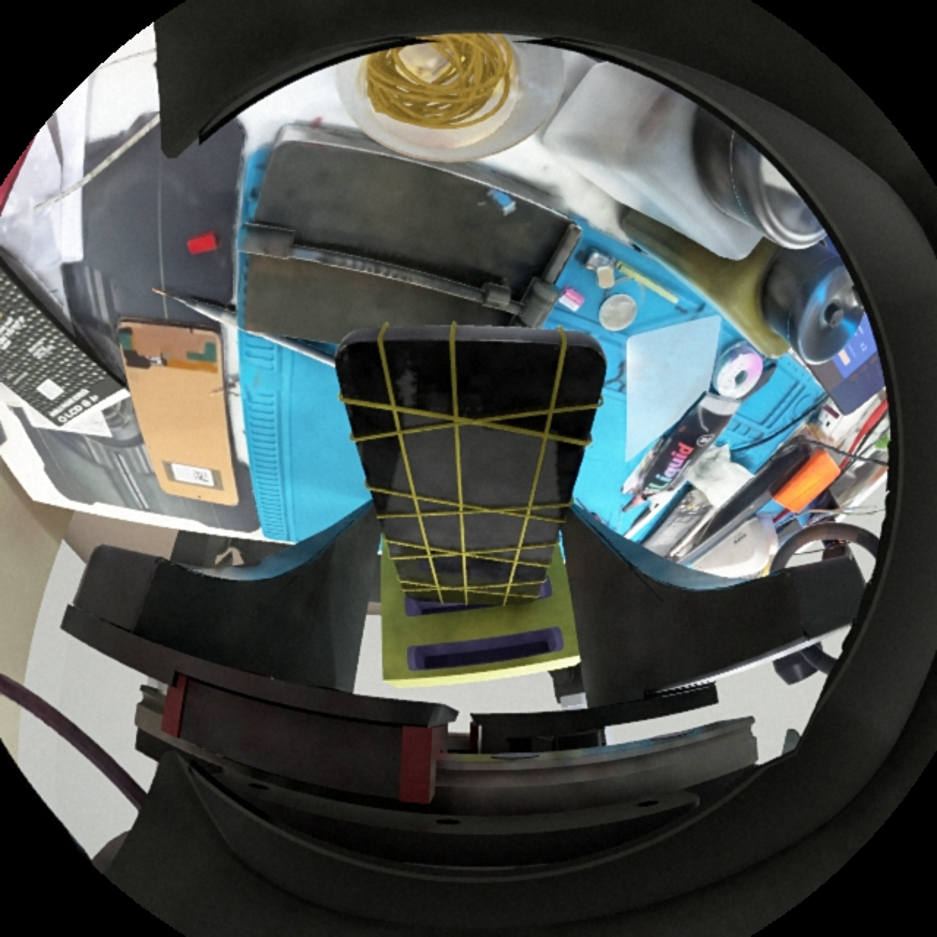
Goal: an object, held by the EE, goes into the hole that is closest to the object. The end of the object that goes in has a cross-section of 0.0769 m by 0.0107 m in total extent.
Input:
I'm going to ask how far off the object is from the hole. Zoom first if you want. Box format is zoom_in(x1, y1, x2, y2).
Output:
zoom_in(390, 270, 780, 660)
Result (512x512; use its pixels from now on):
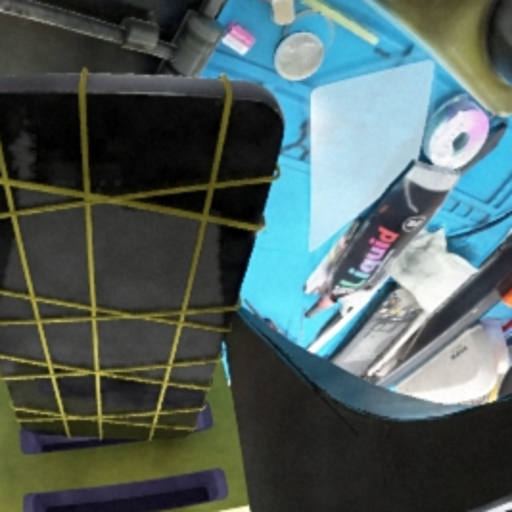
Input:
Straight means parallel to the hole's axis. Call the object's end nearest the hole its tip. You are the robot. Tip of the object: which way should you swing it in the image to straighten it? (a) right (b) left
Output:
a
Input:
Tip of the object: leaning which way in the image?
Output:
Left
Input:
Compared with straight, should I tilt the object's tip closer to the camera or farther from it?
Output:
Farther from the camera.
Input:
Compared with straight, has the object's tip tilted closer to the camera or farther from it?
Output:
Closer to the camera.
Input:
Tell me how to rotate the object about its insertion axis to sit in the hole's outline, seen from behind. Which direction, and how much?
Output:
Counterclockwise, 9 degrees
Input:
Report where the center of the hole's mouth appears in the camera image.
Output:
(115, 429)
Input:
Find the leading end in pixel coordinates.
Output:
(106, 431)
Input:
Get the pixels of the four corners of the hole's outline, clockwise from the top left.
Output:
(28, 425), (199, 402), (205, 429), (30, 452)
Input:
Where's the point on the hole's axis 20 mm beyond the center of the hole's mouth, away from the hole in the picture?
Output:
(112, 413)
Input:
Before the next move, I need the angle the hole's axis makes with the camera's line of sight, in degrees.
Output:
20°
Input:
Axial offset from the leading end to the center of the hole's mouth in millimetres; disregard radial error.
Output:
Can't tell exactly at this size: probably 0 to 17 mm. A closer look would help.
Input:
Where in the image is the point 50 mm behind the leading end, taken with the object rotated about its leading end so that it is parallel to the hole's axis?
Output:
(95, 384)
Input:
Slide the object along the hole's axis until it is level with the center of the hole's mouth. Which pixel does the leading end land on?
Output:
(107, 433)
